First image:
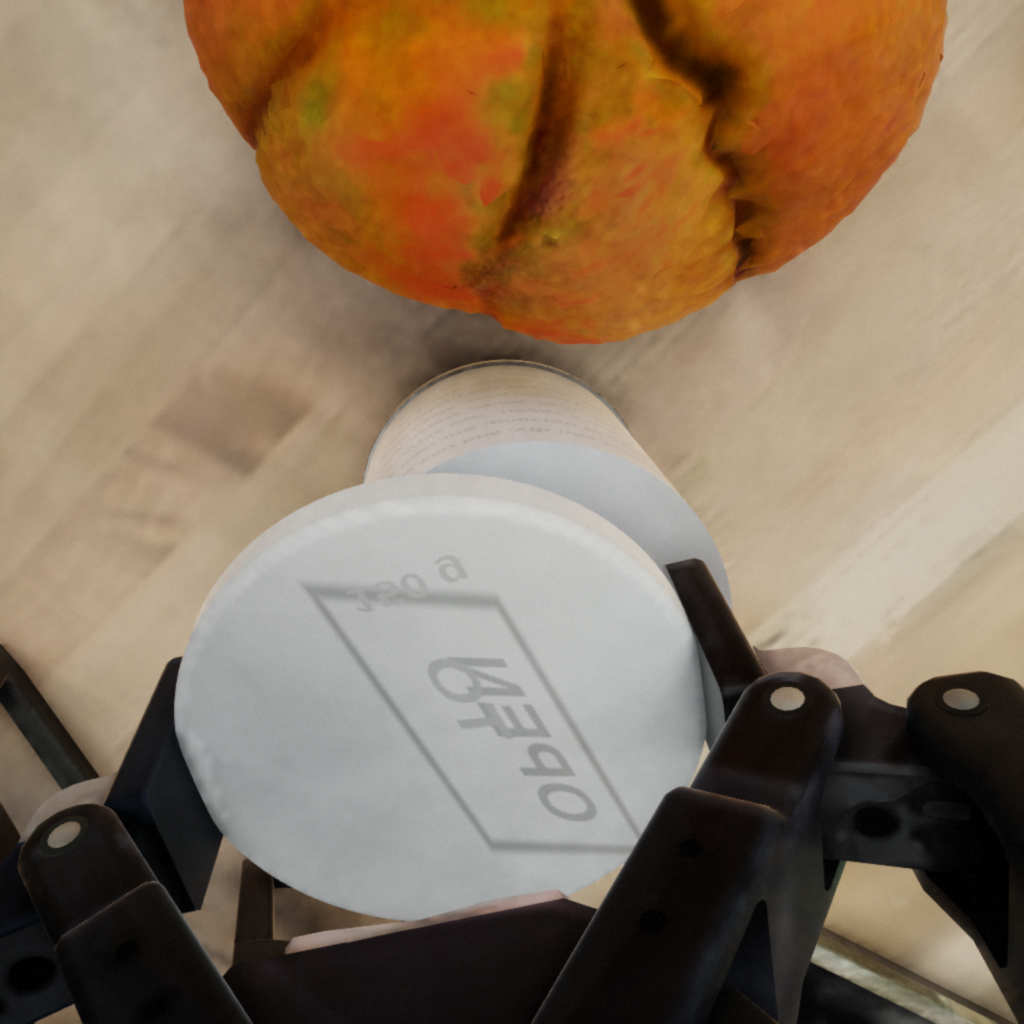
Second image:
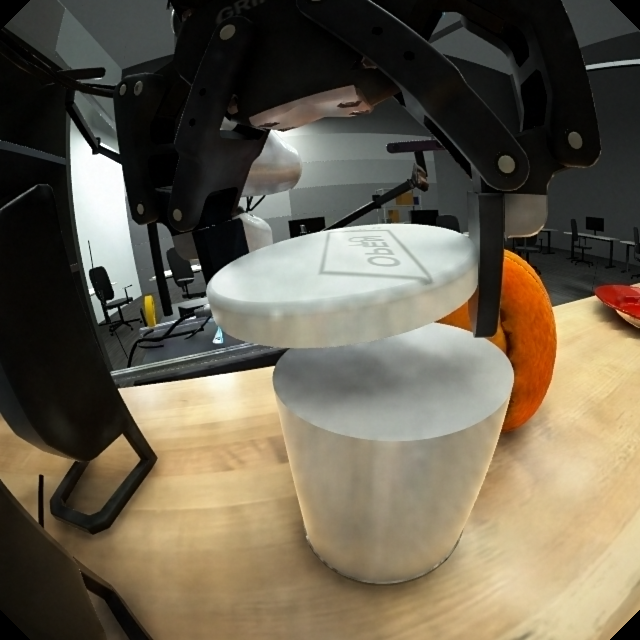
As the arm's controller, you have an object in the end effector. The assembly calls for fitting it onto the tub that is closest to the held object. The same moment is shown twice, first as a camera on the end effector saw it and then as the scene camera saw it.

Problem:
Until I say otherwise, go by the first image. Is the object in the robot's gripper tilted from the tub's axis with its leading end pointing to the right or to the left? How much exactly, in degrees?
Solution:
1 deg right
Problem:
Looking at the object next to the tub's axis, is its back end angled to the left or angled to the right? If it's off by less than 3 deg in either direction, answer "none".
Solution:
none
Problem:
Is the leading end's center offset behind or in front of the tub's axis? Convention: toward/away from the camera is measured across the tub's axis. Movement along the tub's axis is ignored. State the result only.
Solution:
in front
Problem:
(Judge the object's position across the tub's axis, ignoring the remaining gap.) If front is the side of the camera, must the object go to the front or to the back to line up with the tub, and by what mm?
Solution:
To the back, 2 mm.
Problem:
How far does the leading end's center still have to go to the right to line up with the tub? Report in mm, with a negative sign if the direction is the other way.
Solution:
16
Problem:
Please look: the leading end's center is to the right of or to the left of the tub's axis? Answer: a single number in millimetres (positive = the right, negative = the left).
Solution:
-16
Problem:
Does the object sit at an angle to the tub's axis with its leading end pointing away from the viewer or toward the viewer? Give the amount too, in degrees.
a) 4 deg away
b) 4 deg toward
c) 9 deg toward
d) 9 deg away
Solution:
c
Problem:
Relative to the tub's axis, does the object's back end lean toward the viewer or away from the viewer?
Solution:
away
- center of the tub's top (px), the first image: (534, 636)
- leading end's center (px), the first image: (445, 702)
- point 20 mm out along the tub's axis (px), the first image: (544, 689)
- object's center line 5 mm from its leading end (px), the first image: (445, 723)
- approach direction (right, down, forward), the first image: [-0.06, -0.30, 0.95]
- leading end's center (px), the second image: (342, 277)
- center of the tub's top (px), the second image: (393, 359)
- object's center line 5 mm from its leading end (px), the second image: (339, 261)
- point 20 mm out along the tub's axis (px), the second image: (392, 295)
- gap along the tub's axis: 25 mm
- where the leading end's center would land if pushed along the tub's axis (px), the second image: (347, 351)
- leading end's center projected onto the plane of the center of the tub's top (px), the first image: (446, 635)
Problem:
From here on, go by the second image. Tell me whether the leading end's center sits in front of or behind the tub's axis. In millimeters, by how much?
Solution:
7 mm behind
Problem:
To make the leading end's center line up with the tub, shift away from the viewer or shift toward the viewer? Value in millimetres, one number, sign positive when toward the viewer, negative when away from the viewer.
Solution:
7
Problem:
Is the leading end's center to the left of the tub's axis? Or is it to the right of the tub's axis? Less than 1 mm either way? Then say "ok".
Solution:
left
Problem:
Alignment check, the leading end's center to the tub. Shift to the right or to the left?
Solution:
right
